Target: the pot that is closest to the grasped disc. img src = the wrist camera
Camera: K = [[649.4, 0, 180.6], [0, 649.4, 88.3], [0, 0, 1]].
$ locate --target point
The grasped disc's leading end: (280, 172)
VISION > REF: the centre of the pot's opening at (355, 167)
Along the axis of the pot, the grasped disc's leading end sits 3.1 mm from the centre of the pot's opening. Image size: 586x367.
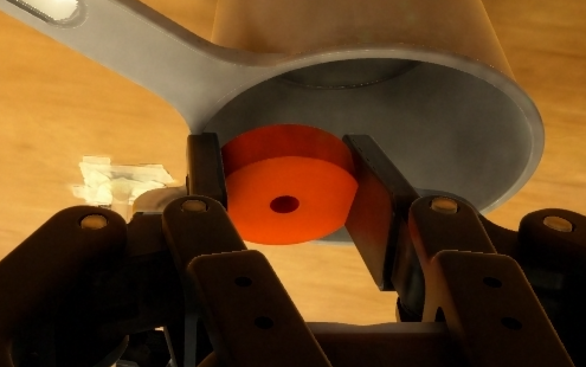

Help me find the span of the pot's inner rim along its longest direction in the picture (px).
335 px
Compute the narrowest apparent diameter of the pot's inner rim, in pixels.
183 px
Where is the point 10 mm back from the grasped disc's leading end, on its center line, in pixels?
(284, 204)
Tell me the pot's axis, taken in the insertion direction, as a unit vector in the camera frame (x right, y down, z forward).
[0.08, -0.76, 0.64]
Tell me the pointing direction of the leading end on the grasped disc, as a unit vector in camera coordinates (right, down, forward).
[0.00, -0.70, 0.72]
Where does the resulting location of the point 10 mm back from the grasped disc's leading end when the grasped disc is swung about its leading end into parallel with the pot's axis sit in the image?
(281, 206)
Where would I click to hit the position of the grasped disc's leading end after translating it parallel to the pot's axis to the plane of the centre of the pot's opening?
(280, 162)
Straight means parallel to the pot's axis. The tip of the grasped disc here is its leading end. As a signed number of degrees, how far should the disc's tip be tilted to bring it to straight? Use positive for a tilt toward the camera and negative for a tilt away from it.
+4°
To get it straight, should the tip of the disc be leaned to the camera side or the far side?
Lean it 4° to the camera side.
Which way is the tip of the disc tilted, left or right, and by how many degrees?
Left, 6 degrees
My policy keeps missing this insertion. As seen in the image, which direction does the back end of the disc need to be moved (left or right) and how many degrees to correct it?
Left, 6 degrees
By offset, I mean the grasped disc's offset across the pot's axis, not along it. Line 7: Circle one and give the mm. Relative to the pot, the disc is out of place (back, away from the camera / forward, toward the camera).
Forward, toward the camera, 3.7 mm
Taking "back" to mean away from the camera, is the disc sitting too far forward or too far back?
too far forward
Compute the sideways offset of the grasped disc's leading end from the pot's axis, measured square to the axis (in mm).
19.1 mm
